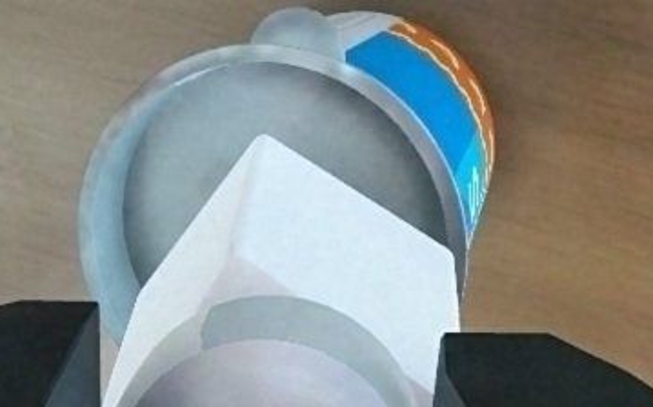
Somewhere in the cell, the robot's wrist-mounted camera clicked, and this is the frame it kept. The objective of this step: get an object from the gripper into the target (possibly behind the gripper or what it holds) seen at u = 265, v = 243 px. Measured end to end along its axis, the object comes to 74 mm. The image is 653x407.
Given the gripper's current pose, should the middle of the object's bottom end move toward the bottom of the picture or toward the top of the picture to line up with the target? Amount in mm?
up, 0.9 mm
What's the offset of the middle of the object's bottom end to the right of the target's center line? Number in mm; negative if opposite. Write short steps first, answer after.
Leading end at (300, 278), target at (265, 243)
Gap along the axis ≈ 12.5 mm
Pushed straight in, it lands at (319, 252)
Its miss has a component of 54.8 px to the right
Scale that way ≈ 5.89 px/mm
Offset = 54.8 / 5.89 = 9.3 mm
So: 9.3
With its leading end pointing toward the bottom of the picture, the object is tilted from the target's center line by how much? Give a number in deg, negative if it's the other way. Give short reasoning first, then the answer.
Leading end at (300, 278)
30 mm back along its center line: (285, 341)
If it were straight, that would be at (236, 361)
The difference has a component of 21.3 px toward the top of the picture
At about 7.89 px/mm, that's 21.3 / 7.89 = 2.7 mm
Its tail end leans asin(2.7 / 30) = 5° that way, so its leading end points toward the bottom of the picture
So: 5
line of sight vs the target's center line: 24 deg
